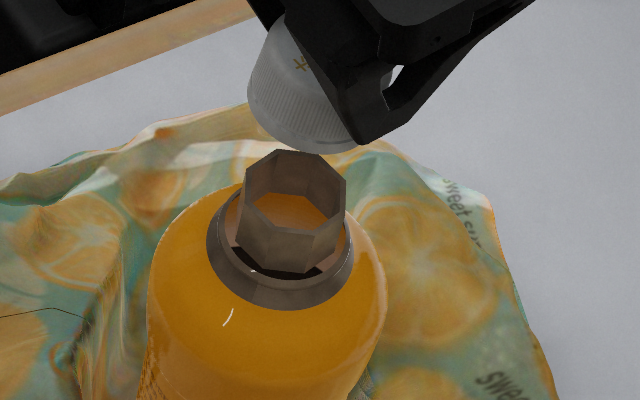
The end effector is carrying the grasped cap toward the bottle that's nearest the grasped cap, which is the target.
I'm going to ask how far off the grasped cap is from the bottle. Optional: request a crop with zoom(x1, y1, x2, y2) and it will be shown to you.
zoom(100, 30, 440, 370)
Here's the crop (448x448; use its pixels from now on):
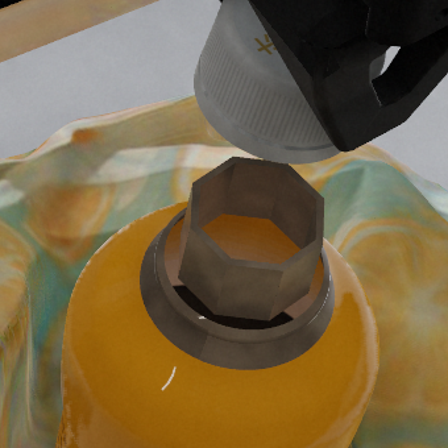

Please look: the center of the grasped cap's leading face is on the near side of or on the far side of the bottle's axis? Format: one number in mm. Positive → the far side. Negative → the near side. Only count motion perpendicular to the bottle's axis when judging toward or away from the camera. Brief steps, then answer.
Leading end at (278, 98), bottle at (258, 212)
Gap along the axis ≈ 16.0 mm
Pushed straight on, it lands at (264, 151)
Its miss has a component of 60.9 px to the far side
Scale that way ≈ 4.41 px/mm
Offset = 60.9 / 4.41 = 13.8 mm
So: 13.8

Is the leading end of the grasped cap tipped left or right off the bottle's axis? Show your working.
Leading end at (278, 98)
10 mm back along its center line: (292, 60)
If it were straight, that would be at (287, 63)
The difference has a component of 4.2 px right
At about 5.71 px/mm, that's 4.2 / 5.71 = 0.7 mm
Its rear end leans asin(0.7 / 10) = 4° that way, so its leading end points left
So: Left

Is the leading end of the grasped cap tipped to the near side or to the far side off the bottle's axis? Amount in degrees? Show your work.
Leading end at (278, 98)
10 mm back along its center line: (292, 60)
If it were straight, that would be at (287, 63)
The difference has a component of 4.3 px to the far side
At about 4.41 px/mm, that's 4.3 / 4.41 = 1.0 mm
Its rear end leans asin(1.0 / 10) = 6° that way, so its leading end points to the near side
So: Near side, 6°

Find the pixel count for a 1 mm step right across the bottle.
5.6

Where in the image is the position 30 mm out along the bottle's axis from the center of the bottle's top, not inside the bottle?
(285, 112)

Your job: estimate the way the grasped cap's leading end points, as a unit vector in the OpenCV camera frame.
[-0.25, 0.63, 0.74]

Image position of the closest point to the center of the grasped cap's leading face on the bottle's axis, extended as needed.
(272, 160)
